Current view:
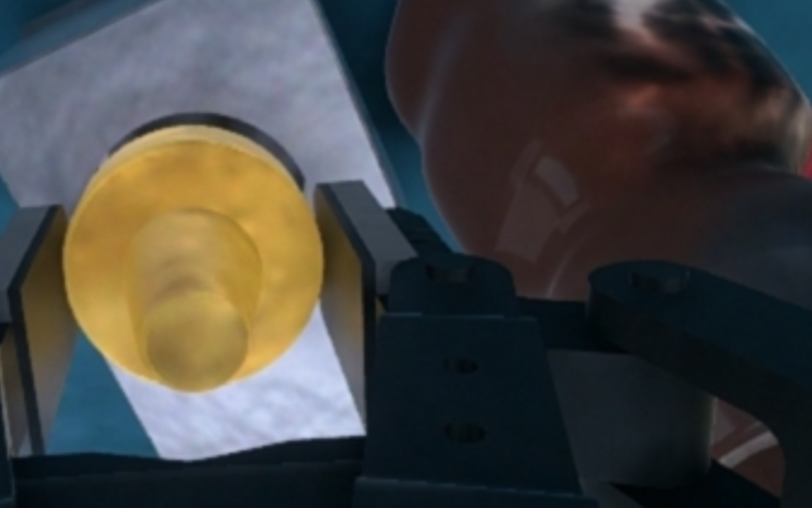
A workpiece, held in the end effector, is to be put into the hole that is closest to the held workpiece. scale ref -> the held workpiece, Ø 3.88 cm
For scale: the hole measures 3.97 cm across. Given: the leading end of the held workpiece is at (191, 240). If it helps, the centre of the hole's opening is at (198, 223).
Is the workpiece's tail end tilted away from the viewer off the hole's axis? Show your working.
If it were straight, the workpiece would be seen about 24° from end-on
It's seen about 16° from end-on
Its tail end leans 24 - 16 = 8° toward the viewer, so its leading end points away from the viewer
So: no

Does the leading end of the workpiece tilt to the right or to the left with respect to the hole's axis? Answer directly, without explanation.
left

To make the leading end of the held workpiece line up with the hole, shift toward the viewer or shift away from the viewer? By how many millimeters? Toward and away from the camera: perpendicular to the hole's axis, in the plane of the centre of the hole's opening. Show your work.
Leading end at (191, 240), hole at (198, 223)
Gap along the axis ≈ 7.7 mm
Pushed straight in, it lands at (194, 222)
Its miss has a component of 0.3 px toward the viewer
Scale that way ≈ 5.3 px/mm
Offset = 0.3 / 5.3 = 0.1 mm
So: away, 0.1 mm
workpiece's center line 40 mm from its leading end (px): (192, 329)
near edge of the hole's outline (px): (215, 113)
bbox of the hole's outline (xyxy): [85, 113, 313, 323]
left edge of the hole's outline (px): (85, 205)
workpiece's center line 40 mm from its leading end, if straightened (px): (170, 369)
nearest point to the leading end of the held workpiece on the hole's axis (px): (195, 240)
